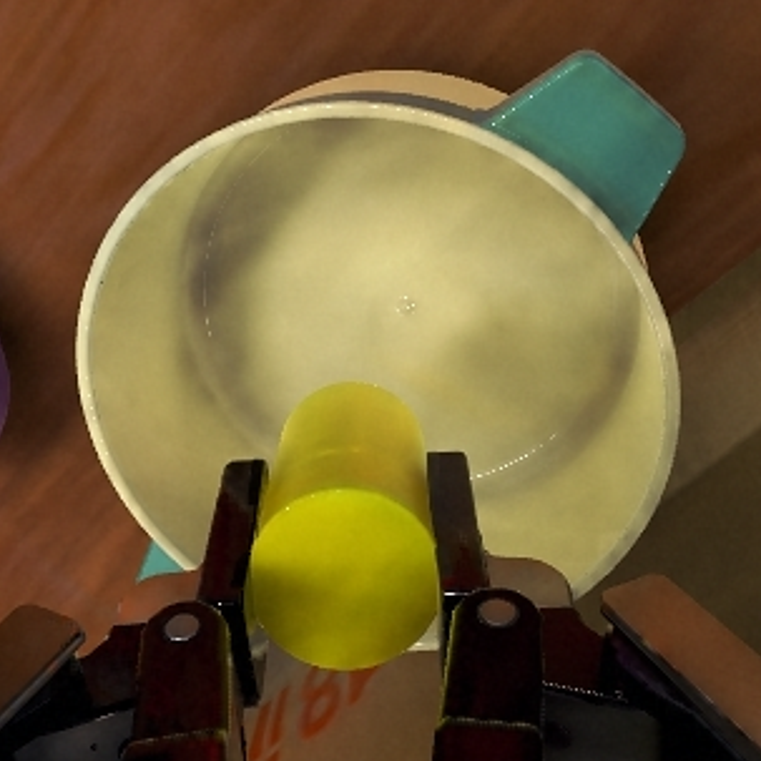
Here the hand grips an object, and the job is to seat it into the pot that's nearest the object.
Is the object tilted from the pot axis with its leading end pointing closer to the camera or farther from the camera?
farther
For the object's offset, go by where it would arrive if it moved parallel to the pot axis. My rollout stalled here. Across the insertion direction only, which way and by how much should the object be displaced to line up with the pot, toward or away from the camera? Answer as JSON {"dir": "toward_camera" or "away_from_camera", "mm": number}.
{"dir": "toward_camera", "mm": 7}
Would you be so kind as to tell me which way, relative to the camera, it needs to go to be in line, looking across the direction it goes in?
Toward the camera
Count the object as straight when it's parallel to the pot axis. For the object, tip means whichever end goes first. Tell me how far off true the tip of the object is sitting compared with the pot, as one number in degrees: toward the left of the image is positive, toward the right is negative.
6°
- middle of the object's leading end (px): x=352, y=450
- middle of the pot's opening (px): x=362, y=411
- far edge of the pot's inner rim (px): x=279, y=619
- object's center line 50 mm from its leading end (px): x=345, y=557
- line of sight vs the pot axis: 30 degrees
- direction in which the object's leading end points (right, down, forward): [0.01, -0.25, 0.97]
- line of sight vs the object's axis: 19 degrees
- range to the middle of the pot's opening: 20.6 cm
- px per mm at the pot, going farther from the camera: 4.2
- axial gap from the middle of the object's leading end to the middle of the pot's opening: 4 mm
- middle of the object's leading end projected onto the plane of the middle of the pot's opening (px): x=356, y=440
